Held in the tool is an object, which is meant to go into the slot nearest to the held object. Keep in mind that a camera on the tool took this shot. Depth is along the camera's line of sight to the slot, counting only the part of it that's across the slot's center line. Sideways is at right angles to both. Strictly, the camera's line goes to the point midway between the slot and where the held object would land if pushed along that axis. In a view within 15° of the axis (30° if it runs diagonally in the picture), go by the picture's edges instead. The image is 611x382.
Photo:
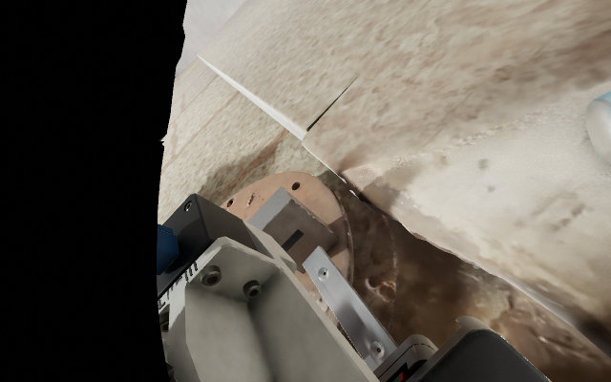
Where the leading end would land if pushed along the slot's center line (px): [300, 237]
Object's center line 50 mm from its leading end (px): [345, 303]
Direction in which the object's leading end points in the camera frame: [-0.45, -0.48, 0.75]
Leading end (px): [311, 255]
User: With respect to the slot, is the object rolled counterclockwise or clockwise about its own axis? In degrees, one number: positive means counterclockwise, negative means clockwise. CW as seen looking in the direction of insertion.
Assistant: 4
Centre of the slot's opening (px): [290, 242]
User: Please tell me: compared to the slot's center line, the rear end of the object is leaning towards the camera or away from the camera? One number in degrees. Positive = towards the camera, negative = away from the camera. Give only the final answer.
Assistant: -3
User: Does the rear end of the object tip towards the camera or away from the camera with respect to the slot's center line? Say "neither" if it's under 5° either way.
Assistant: neither
